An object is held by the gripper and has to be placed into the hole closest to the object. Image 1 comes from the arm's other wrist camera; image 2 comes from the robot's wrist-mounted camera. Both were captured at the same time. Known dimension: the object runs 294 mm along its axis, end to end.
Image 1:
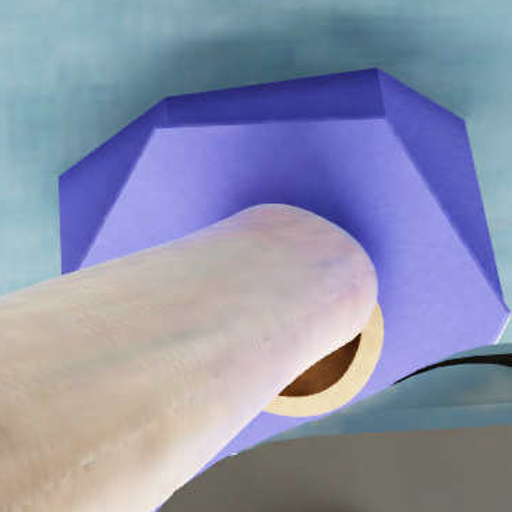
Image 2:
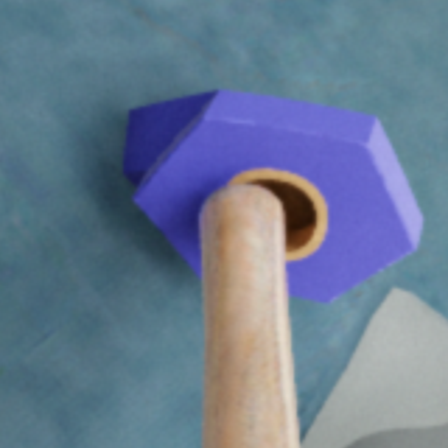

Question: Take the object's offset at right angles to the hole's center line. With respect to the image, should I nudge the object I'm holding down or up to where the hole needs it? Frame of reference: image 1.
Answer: down
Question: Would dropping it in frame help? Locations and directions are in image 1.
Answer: Yes
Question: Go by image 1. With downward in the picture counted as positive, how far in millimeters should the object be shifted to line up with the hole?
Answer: +6.9 mm
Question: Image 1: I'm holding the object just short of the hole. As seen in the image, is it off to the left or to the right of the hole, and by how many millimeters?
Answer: To the right, 3.7 mm
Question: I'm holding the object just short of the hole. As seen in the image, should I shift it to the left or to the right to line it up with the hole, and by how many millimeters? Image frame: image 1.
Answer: To the left, 3.7 mm
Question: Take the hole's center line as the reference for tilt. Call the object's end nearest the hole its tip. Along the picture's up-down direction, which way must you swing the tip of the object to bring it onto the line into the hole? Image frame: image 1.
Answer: Downward
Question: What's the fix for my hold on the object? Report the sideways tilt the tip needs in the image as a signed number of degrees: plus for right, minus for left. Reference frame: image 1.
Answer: -6°
